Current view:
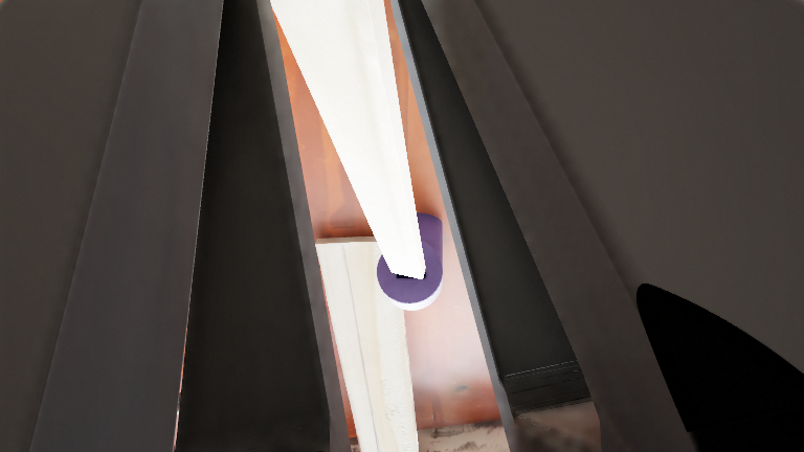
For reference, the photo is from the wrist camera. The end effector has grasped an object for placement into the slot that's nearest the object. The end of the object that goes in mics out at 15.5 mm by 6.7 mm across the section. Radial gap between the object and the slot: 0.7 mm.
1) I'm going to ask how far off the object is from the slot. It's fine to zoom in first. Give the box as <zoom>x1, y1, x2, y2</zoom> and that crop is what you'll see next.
<zoom>350, 210, 460, 320</zoom>
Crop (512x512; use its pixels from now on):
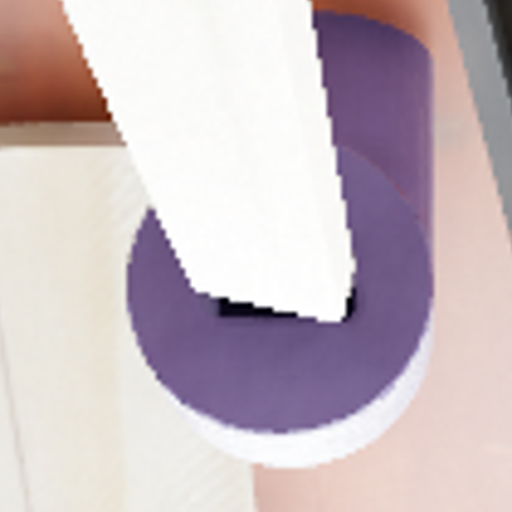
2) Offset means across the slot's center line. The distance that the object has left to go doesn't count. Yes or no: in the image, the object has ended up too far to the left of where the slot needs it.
No
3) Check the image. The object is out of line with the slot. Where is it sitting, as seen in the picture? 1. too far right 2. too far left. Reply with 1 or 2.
1
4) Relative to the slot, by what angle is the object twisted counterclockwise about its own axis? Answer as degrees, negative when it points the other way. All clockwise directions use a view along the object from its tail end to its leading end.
-11
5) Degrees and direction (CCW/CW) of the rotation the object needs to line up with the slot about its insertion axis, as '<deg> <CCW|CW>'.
11 CCW
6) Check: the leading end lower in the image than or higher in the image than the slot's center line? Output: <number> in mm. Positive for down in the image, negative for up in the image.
4.8
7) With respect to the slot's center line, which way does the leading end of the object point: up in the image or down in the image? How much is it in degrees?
1 degree up
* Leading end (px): [272, 276]
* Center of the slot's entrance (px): [278, 282]
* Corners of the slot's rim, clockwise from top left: [203, 244], [356, 248], [354, 320], [200, 316]
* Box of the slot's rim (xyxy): [200, 244, 356, 320]
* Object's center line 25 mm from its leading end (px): [257, 227]
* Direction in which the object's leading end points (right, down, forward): [0.06, 0.25, 0.97]
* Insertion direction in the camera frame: [0.06, 0.26, 0.96]
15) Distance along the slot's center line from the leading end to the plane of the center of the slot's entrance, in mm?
Hard to tell when looking along the axis: probably 11 to 43 mm. A look from the side would help.
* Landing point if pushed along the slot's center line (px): [286, 325]
